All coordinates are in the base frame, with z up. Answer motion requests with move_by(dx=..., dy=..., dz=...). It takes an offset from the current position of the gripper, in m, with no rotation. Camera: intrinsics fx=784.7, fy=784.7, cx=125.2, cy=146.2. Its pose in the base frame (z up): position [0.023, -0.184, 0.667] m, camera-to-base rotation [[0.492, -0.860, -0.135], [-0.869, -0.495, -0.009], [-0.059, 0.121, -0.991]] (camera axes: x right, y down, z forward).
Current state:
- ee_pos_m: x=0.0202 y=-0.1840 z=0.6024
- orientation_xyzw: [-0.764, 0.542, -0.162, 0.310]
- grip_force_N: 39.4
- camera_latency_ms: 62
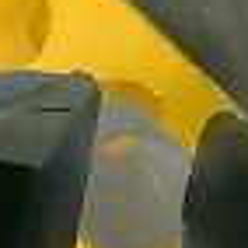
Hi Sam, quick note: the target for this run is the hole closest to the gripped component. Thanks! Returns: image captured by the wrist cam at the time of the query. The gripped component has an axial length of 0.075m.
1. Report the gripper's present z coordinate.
0.6024
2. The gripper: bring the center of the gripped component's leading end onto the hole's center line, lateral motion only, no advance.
move_by(dx=-0.0016, dy=-0.0011, dz=0.0000)
